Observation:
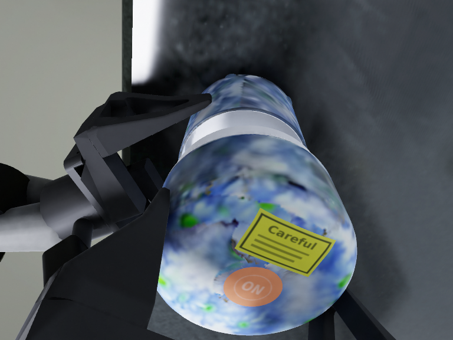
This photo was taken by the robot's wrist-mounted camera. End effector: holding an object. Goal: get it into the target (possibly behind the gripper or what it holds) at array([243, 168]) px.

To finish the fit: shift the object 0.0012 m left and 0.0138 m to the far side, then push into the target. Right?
Yes. It's already straight, so go ahead.

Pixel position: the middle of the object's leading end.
[245, 194]

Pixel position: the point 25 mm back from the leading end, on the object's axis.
[248, 225]

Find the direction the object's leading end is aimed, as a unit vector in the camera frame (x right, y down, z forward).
[0.00, -0.53, 0.85]

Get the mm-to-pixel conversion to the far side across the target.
1.2
